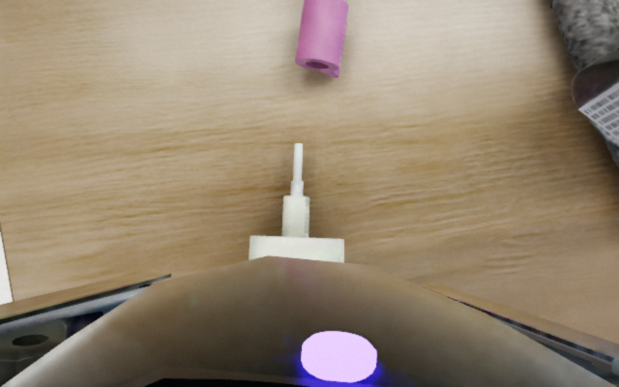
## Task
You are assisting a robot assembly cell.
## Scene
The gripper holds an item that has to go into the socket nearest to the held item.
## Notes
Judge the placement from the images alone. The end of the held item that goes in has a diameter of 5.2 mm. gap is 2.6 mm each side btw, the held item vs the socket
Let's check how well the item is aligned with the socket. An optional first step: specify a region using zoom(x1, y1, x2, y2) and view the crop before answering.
zoom(220, 20, 440, 240)
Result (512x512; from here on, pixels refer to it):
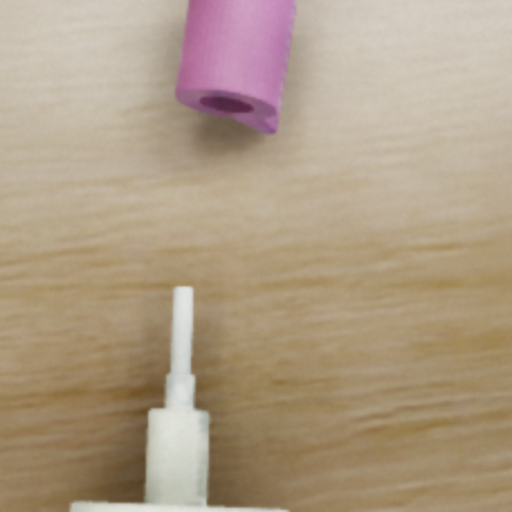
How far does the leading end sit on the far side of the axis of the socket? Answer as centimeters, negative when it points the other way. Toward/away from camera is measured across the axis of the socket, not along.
0.23
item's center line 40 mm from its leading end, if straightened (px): [151, 498]
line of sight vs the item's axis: 72°
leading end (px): [183, 289]
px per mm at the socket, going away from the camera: 1.4
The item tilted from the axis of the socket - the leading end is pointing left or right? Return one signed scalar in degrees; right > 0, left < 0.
-6
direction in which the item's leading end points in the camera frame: [0.03, -0.98, 0.20]
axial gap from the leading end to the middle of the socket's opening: 3.44 cm
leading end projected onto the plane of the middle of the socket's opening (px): [211, 105]
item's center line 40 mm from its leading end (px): [174, 502]
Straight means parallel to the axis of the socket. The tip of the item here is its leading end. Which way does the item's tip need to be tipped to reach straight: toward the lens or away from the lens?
Toward the lens, by 15°.
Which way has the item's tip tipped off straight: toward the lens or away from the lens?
Away from the lens, by 15°.
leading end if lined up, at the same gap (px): [197, 290]
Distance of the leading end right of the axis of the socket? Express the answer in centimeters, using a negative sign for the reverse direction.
-0.26
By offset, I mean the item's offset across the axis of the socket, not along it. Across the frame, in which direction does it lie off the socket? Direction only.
left
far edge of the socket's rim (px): [224, 111]
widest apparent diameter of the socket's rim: 56 px
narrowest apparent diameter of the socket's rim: 14 px
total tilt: 16°
